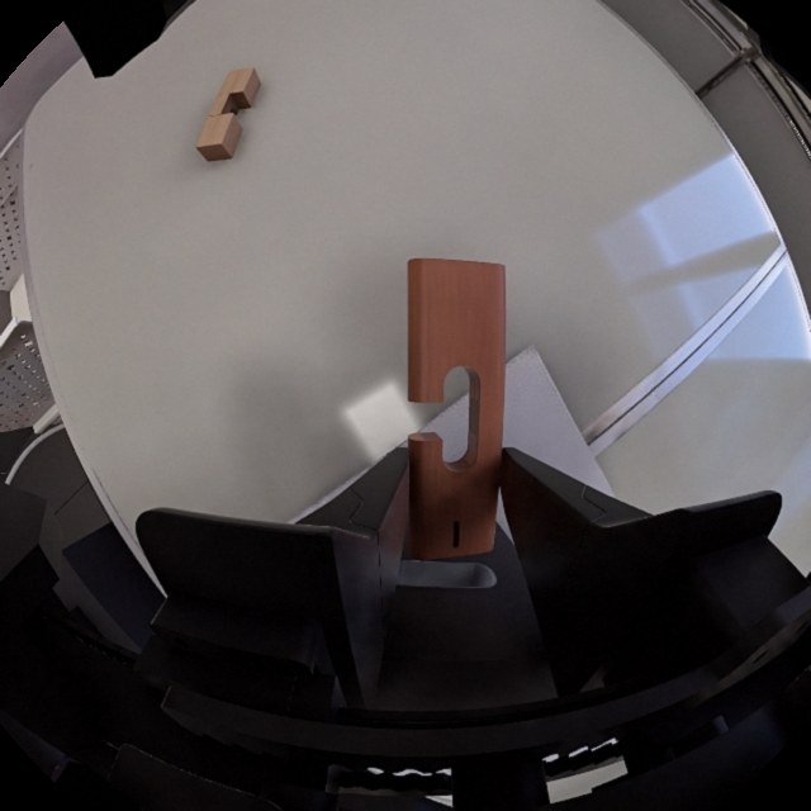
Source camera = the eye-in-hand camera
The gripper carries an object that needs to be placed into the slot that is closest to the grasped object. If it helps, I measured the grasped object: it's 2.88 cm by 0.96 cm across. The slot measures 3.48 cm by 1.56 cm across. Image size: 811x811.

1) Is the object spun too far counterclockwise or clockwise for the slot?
Counterclockwise
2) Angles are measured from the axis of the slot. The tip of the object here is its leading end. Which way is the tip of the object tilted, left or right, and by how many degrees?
Right, 5 degrees
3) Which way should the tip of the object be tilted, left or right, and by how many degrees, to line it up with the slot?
Left, 5 degrees
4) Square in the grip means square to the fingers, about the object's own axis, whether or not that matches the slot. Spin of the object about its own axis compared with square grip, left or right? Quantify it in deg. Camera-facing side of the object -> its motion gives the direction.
right, 9°
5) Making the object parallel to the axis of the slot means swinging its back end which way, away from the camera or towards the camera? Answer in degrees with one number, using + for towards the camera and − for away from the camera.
-6
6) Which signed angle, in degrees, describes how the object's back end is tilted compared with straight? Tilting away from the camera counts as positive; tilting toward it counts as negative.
-6°
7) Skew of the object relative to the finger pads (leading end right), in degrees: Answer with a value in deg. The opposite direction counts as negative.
+1
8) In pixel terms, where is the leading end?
[451, 549]
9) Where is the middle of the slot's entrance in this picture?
[440, 573]
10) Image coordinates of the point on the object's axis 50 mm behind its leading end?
[457, 398]
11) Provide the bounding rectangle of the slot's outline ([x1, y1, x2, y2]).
[388, 560, 492, 586]
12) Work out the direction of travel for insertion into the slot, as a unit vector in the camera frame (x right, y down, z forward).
[-0.11, 0.99, 0.08]
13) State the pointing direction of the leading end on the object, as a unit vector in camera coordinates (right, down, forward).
[0.00, 0.99, 0.16]
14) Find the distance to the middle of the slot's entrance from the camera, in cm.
12.2 cm
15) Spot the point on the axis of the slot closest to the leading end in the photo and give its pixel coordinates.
[444, 551]
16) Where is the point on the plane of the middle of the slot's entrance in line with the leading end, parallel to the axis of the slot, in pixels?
[447, 570]
